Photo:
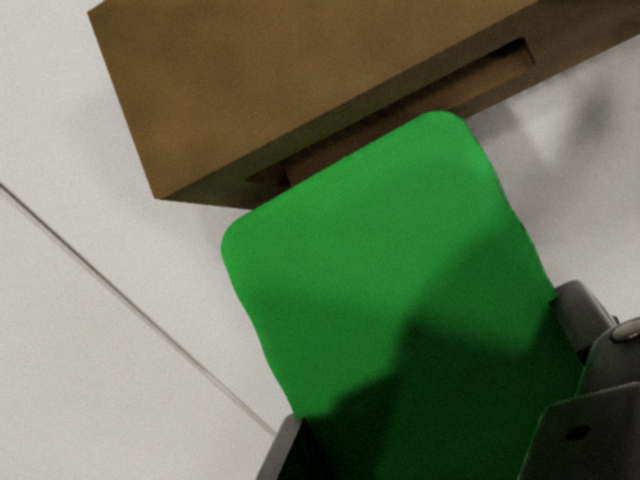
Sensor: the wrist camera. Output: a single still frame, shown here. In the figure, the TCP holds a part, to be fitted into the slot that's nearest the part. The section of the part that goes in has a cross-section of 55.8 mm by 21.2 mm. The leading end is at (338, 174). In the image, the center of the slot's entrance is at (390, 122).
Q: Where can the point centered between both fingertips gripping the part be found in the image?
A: (451, 390)

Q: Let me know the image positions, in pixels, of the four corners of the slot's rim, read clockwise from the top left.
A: (242, 180), (524, 35), (536, 66), (289, 189)

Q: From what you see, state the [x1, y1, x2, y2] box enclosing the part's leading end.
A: [220, 102, 451, 232]

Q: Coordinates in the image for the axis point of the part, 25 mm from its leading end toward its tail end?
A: (392, 282)

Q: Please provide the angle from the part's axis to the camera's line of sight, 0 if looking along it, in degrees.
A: 75.8 degrees

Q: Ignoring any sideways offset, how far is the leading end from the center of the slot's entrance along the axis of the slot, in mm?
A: 3 mm

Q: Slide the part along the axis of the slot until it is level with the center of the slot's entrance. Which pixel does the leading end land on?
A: (333, 162)

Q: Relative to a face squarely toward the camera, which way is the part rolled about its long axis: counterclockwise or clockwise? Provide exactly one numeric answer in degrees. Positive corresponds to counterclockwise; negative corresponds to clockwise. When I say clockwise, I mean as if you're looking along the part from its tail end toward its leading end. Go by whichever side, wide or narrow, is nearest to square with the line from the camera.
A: 10.4

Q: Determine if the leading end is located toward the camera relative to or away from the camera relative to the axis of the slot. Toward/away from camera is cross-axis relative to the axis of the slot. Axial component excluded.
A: Away

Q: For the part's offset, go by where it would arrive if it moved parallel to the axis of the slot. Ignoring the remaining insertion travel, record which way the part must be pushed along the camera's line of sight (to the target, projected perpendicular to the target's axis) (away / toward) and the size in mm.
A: Toward, 11 mm

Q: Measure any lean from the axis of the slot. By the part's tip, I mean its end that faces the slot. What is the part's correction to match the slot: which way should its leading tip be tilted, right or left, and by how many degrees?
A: Right, 4.5 degrees

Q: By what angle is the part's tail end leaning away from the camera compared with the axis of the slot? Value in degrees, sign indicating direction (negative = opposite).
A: -0.8

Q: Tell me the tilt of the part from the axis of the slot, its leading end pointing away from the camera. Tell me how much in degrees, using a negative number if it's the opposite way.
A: 0.8

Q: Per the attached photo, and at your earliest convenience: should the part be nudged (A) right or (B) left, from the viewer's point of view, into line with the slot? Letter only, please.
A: A

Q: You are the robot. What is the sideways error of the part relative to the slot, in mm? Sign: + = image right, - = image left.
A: -13 mm

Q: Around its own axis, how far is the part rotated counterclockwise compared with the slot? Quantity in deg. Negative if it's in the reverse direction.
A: -4.9
